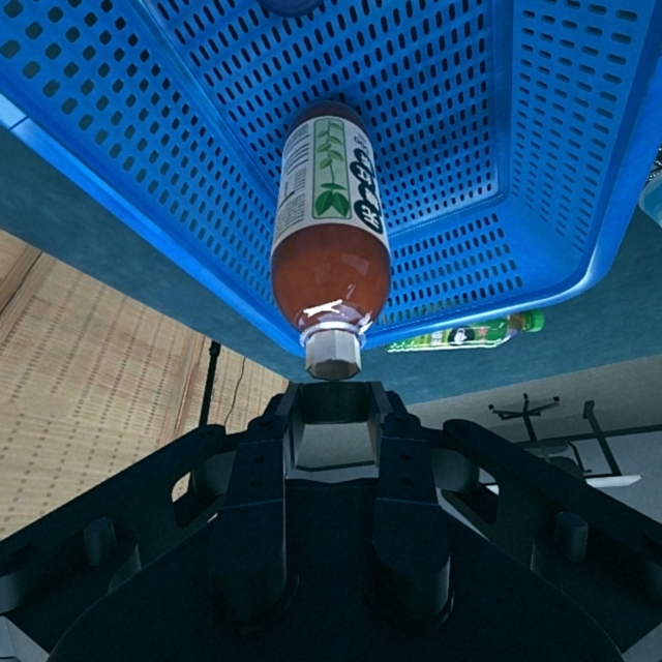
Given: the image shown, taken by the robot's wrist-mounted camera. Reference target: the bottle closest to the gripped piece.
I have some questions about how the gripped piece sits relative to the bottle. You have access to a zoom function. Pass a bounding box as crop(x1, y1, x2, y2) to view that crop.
crop(290, 320, 410, 440)
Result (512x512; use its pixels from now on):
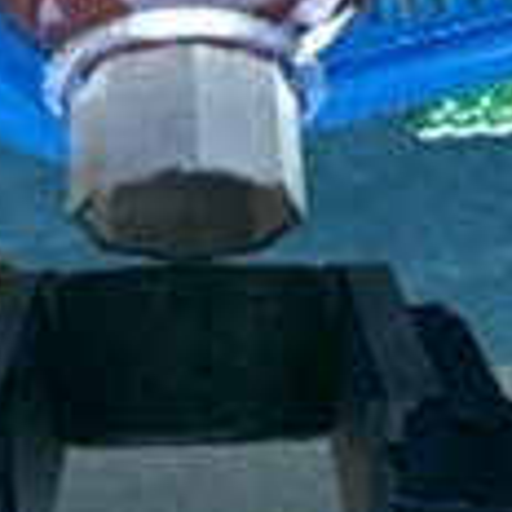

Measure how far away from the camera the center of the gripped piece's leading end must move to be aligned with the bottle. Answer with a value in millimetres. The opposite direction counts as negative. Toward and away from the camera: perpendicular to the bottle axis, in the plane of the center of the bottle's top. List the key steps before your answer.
Leading end at x=190, y=276, bottle at x=187, y=217
Gap along the axis ≈ 5.3 mm
Pushed straight on, it lands at x=188, y=230
Its miss has a component of 12.6 px farther from the camera
Scale that way ≈ 3.86 px/mm
Offset = 12.6 / 3.86 = 3.3 mm
Answer: -3.3

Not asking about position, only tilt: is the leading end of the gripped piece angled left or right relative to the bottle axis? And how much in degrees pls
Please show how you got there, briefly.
Leading end at x=190, y=276
10 mm back along its center line: x=193, y=372
If it were straight, that would be at x=192, y=367
The difference has a component of 0.6 px right
At about 9.63 px/mm, that's 0.6 / 9.63 = 0.1 mm
Its rear end leans asin(0.1 / 10) = 1° that way, so its leading end points left
Answer: left, 1°

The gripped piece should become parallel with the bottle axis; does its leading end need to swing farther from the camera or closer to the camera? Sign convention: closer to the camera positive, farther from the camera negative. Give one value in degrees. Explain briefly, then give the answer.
If it were straight, the gripped piece would be seen about 68° from end-on
It's seen about 85° from end-on
Its rear end leans 85 - 68 = 17° farther from the camera, so its leading end points closer to the camera
Answer: -17
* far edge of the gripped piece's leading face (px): x=190, y=287
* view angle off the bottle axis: 65°
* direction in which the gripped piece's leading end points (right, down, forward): [-0.03, -0.97, 0.25]
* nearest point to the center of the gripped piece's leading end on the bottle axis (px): x=189, y=264
